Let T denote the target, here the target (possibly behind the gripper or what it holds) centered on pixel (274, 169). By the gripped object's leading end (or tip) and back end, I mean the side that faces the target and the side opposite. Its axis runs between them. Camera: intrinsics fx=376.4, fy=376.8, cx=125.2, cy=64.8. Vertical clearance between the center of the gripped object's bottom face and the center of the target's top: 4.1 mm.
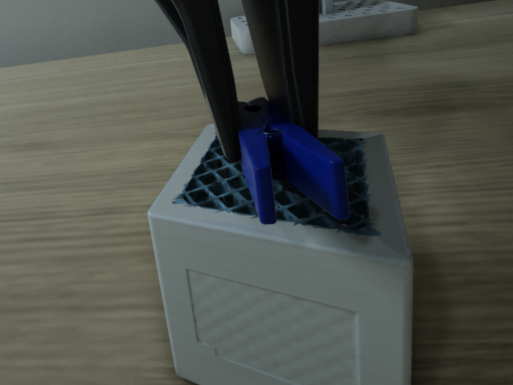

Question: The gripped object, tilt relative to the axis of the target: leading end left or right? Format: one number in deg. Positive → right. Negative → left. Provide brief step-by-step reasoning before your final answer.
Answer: Leading end at (266, 163)
10 mm back along its center line: (260, 110)
If it were straight, that would be at (262, 113)
The difference has a component of 1.8 px left
At about 5.88 px/mm, that's 1.8 / 5.88 = 0.3 mm
Its back end leans asin(0.3 / 10) = 2° that way, so its leading end points right
Answer: +2
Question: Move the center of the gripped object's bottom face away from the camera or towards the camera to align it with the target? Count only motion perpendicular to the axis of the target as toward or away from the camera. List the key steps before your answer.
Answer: Leading end at (266, 163), target at (274, 169)
Gap along the axis ≈ 4.1 mm
Pushed straight on, it lands at (268, 182)
Its miss has a component of 13.5 px towards the camera
Scale that way ≈ 2.88 px/mm
Offset = 13.5 / 2.88 = 4.7 mm
Answer: away
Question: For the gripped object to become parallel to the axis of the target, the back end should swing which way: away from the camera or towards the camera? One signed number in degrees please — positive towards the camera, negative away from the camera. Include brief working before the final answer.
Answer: Leading end at (266, 163)
10 mm back along its center line: (260, 110)
If it were straight, that would be at (262, 113)
The difference has a component of 3.8 px away from the camera
At about 2.2 px/mm, that's 3.8 / 2.2 = 1.7 mm
Its back end leans asin(1.7 / 10) = 10° that way, so its leading end points towards the camera
Answer: +10
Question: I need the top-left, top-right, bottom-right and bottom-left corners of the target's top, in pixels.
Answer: (206, 122), (385, 131), (417, 267), (143, 214)
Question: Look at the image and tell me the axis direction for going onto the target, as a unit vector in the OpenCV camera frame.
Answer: [0.17, 0.96, 0.24]
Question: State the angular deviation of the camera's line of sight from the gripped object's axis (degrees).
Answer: 70
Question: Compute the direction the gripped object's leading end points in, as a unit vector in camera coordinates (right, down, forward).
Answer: [0.14, 0.99, 0.07]
